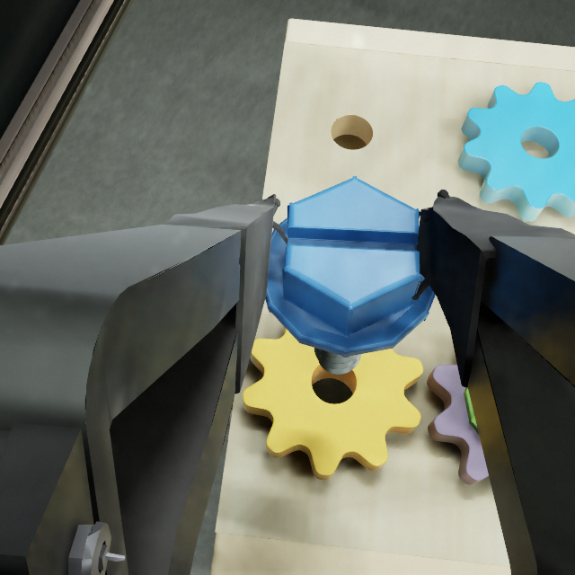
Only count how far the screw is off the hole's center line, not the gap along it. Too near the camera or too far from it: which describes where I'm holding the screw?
Too near the camera.
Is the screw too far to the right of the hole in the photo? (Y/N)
N
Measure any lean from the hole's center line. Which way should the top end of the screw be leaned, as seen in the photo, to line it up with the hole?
Right
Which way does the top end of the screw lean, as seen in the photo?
Left
